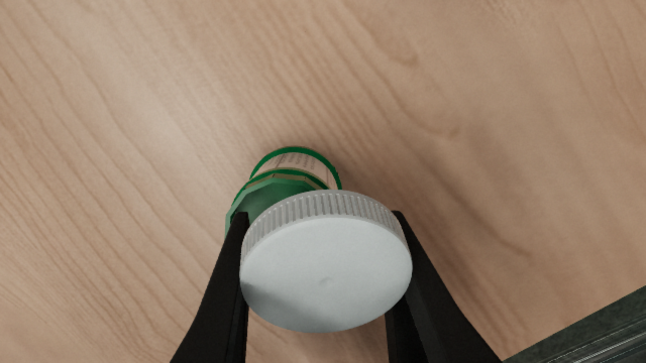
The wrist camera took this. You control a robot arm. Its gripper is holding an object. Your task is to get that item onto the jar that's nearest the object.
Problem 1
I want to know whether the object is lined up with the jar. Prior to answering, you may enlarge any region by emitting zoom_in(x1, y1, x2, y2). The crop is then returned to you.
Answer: zoom_in(140, 23, 480, 363)
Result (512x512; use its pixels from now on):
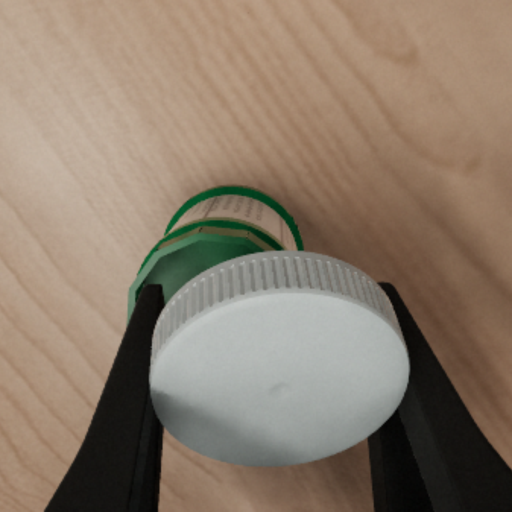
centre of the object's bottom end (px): [276, 348]
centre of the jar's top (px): [214, 320]
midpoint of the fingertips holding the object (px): [267, 294]
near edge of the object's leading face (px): [303, 251]
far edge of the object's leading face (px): [255, 425]
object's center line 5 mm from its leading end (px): [279, 371]
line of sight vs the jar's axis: 22.4°
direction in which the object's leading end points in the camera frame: [-0.09, -0.58, 0.81]
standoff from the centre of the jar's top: 16.0 mm
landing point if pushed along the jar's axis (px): [276, 313]
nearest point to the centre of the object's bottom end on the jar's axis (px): [204, 355]
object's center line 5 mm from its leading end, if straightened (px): [276, 361]

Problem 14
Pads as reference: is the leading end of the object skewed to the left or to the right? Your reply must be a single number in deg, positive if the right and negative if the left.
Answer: 0.0

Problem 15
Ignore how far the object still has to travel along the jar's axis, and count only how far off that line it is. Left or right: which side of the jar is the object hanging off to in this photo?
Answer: right

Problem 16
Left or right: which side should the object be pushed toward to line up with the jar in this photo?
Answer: left

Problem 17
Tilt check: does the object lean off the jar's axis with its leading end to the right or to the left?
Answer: left

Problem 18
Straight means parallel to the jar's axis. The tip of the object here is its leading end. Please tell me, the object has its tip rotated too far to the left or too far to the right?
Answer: Too far to the left.

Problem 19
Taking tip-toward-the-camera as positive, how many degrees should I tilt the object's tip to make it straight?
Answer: -21.0 degrees

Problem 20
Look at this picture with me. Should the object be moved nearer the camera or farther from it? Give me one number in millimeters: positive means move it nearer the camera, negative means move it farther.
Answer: -3.1 mm

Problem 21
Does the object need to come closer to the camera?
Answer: No.
